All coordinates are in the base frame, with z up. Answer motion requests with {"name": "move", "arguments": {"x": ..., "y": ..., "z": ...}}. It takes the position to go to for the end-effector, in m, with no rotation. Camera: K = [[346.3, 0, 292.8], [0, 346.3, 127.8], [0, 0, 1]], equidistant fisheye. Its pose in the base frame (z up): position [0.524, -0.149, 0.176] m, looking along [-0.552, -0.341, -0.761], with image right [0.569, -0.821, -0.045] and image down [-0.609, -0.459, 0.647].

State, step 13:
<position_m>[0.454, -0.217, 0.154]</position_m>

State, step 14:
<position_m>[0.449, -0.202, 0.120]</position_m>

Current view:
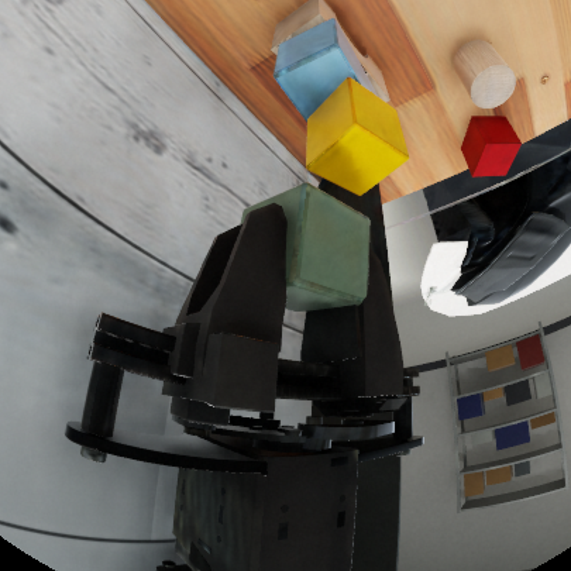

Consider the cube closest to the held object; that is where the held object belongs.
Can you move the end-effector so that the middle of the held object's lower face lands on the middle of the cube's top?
{"name": "move", "arguments": {"x": 0.459, "y": -0.218, "z": 0.098}}
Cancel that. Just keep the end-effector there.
{"name": "move", "arguments": {"x": 0.449, "y": -0.202, "z": 0.120}}
